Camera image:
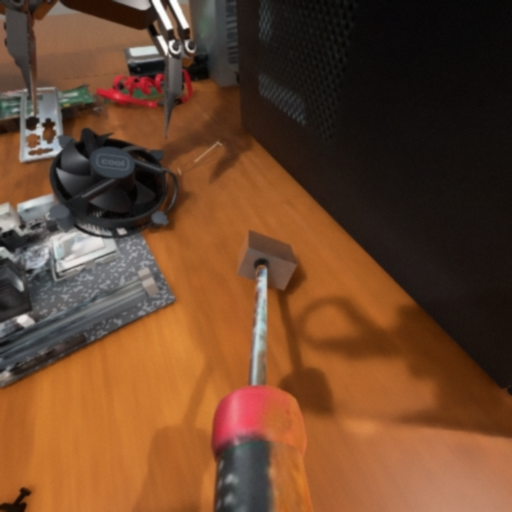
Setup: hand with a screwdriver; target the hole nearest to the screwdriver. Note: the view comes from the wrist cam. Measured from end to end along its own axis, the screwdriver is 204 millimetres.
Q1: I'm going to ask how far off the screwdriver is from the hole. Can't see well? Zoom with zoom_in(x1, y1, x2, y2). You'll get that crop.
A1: zoom_in(230, 230, 330, 330)
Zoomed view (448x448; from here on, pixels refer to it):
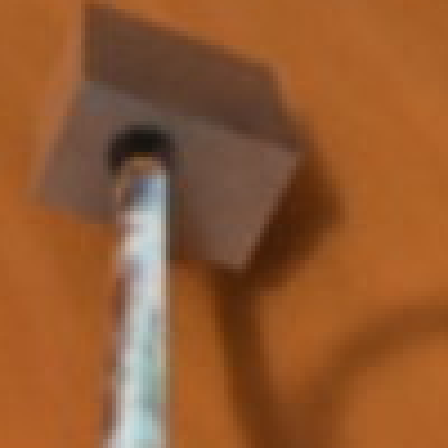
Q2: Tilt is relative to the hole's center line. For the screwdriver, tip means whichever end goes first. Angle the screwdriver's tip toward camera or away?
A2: away
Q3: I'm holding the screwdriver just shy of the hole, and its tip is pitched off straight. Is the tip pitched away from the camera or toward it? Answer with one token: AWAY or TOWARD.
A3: TOWARD
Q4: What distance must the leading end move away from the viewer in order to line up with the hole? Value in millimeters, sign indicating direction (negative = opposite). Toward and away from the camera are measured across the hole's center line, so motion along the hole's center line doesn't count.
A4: -0.4
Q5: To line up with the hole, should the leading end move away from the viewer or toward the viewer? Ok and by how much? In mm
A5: 0.4 mm toward
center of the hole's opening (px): (142, 157)
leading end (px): (142, 170)
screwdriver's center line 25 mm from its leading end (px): (147, 274)
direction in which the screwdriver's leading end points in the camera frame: [-0.01, -0.49, 0.87]
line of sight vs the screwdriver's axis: 32°
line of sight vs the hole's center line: 27°
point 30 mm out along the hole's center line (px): (151, 263)
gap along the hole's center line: 3.6 mm
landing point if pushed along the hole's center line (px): (141, 159)
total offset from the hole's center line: 0.4 mm
